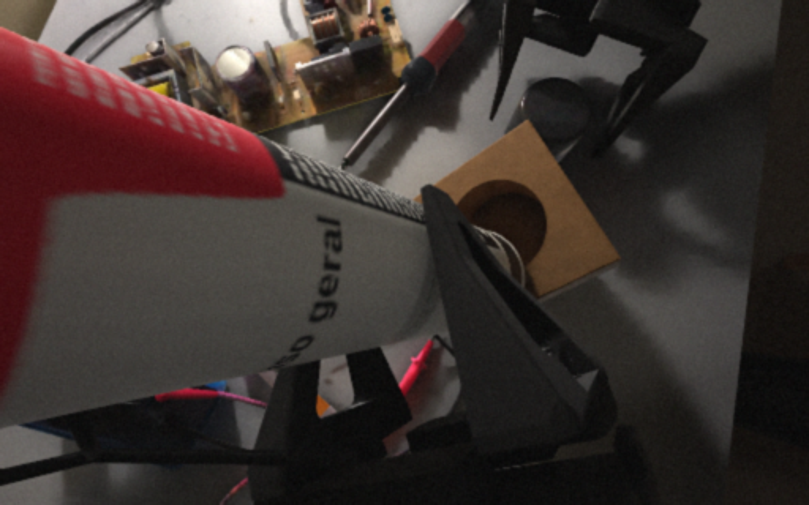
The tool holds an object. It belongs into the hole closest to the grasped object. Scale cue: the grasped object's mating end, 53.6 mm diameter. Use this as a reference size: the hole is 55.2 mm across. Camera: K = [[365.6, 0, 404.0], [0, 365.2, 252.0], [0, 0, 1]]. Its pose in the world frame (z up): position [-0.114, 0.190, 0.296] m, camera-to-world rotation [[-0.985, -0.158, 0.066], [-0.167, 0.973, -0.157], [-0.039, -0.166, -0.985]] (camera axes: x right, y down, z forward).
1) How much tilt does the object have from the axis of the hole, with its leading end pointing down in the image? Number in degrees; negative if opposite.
-1.3
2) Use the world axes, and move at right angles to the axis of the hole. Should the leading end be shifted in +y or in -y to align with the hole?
-y
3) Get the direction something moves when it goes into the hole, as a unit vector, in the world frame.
[-0.43, -0.12, -0.89]
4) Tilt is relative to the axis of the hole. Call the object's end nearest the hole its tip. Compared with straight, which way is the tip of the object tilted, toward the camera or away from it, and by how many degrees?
Toward the camera, 2.9°
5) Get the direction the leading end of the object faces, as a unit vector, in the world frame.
[-0.48, -0.13, -0.87]
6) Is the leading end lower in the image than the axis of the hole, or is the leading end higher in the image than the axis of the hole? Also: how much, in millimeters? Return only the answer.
Lower, 30.3 mm
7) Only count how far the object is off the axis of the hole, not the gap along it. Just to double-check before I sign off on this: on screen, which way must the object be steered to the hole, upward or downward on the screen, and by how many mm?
Upward, 30.3 mm
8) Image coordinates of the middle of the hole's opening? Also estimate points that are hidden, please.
(495, 227)
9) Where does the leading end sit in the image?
(477, 277)
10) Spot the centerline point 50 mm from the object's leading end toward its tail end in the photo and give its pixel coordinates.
(436, 273)
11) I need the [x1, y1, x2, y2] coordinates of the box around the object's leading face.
[435, 230, 525, 325]
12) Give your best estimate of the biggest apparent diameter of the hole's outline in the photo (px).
100 px
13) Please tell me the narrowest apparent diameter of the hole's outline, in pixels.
93 px
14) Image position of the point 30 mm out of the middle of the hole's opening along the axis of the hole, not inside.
(478, 217)
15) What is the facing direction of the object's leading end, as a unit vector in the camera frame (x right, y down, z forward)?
[0.53, 0.09, 0.84]
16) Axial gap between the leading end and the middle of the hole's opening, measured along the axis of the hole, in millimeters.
Hard to tell from this far: roughly 0 to 18 mm. A closer look would help.
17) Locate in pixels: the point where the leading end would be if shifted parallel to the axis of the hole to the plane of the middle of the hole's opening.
(478, 277)
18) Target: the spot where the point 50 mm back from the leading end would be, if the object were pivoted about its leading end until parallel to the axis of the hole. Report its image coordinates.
(442, 273)
